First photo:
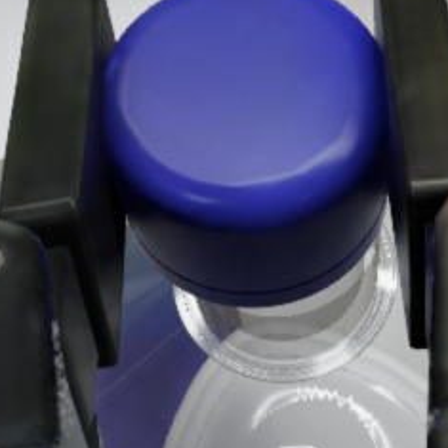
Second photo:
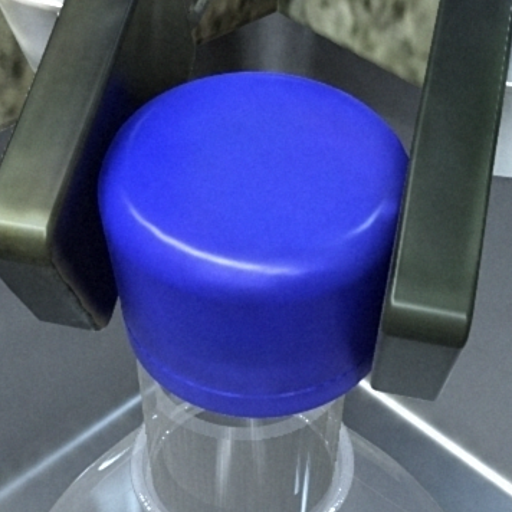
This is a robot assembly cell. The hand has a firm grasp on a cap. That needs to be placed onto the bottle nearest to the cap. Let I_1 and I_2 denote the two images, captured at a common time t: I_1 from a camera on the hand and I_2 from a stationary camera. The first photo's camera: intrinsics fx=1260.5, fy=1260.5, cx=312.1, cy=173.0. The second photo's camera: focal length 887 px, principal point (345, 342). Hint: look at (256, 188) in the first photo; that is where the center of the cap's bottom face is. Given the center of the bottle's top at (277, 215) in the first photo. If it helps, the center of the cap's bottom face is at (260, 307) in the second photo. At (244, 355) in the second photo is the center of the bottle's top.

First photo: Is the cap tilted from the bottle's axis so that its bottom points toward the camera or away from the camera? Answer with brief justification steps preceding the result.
Bottom at (256, 188)
20 mm back along its center line: (242, 93)
If it were straight, that would be at (242, 111)
The difference has a component of 18.4 px away from the camera
At about 8.96 px/mm, that's 18.4 / 8.96 = 2.1 mm
Its top leans asin(2.1 / 20) = 6° that way, so its bottom points toward the camera
=> Toward
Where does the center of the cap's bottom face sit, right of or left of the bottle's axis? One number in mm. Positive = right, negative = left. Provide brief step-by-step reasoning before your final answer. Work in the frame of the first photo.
Bottom at (256, 188), bottle at (277, 215)
Gap along the axis ≈ 8.9 mm
Pushed straight on, it lands at (262, 216)
Its miss has a component of 14.5 px left
Scale that way ≈ 8.3 px/mm
Offset = 14.5 / 8.3 = 1.7 mm
=> -1.7
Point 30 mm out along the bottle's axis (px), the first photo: (259, 106)
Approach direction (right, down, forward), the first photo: [0.03, 0.39, 0.92]
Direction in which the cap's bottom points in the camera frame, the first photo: [0.03, 0.49, 0.87]
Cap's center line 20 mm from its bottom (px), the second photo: (259, 173)
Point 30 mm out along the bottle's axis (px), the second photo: (248, 146)
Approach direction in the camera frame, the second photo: [-0.10, 0.68, 0.73]
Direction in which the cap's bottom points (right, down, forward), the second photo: [-0.07, 0.60, 0.80]
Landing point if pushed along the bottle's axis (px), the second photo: (258, 359)
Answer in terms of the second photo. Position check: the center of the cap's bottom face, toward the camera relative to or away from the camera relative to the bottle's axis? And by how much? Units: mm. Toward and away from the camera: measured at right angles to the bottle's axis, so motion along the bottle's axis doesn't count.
Toward, 0.5 mm
